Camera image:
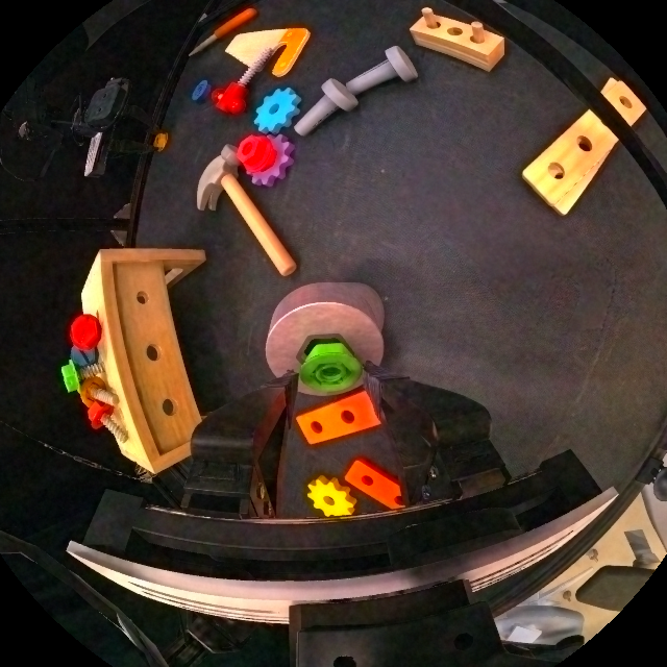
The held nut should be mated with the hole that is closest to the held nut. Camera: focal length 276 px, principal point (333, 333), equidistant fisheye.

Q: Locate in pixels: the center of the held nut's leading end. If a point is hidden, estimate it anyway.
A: (329, 357)
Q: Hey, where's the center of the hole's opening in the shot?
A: (325, 355)
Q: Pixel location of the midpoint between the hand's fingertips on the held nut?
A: (330, 371)
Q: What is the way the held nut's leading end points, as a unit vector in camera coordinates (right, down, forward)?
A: [-0.08, -0.70, 0.70]
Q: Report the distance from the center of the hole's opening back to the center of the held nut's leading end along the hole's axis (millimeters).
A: 4.4
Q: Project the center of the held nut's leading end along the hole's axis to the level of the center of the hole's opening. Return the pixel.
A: (329, 352)
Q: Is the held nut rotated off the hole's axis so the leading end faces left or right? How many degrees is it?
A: 0.7° left
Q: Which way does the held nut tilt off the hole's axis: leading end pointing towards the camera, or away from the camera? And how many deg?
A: 10.6° towards
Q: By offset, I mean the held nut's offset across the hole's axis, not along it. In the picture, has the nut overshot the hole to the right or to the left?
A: It has overshot to the right.
